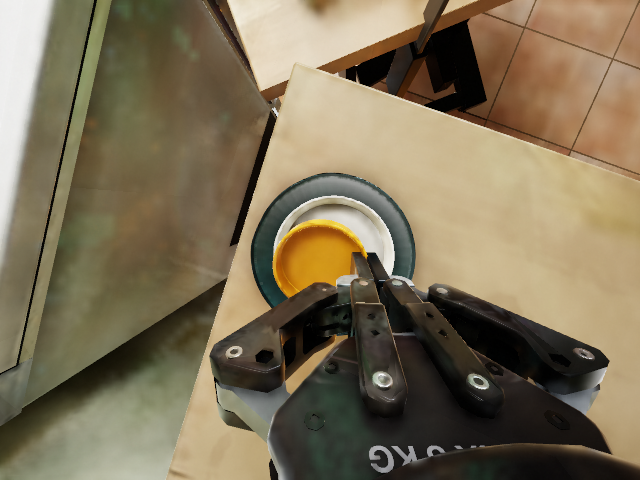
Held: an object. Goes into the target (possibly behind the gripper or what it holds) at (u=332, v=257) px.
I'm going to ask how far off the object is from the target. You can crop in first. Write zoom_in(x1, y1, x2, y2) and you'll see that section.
zoom_in(210, 110, 460, 360)
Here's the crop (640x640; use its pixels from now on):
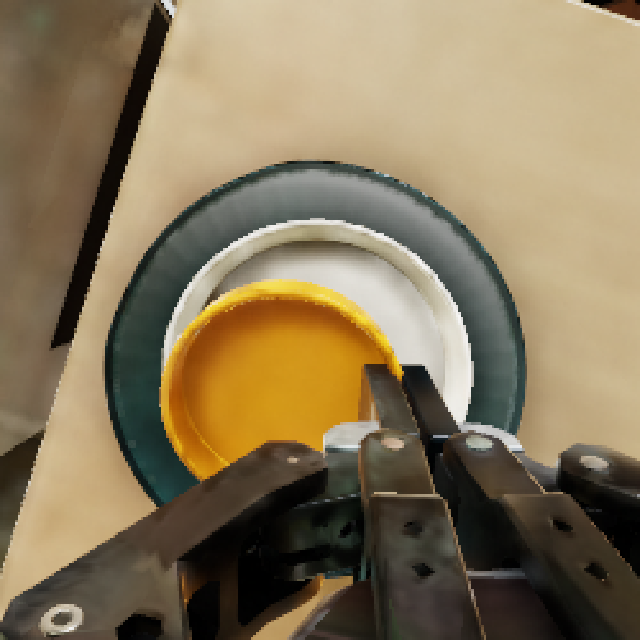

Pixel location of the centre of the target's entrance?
(313, 376)

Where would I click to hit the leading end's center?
(285, 388)

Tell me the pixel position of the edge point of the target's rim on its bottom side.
(312, 517)

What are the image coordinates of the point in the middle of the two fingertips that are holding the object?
(389, 399)

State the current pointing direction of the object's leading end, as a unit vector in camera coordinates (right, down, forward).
[0.08, -0.33, 0.94]

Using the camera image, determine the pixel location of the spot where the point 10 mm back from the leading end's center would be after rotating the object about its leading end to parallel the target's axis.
(283, 396)

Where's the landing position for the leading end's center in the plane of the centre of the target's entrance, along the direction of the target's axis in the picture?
(290, 365)

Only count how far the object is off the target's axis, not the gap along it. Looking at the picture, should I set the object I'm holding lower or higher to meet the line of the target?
lower

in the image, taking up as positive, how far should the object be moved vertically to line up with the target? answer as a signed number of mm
-3 mm

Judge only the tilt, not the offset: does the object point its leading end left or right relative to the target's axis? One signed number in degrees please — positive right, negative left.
2

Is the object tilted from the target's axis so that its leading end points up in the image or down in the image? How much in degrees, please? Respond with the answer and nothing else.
12° up

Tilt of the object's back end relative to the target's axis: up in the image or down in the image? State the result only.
Down

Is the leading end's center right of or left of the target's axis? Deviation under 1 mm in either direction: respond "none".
Left

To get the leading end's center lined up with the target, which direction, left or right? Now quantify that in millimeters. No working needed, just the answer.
7 mm right
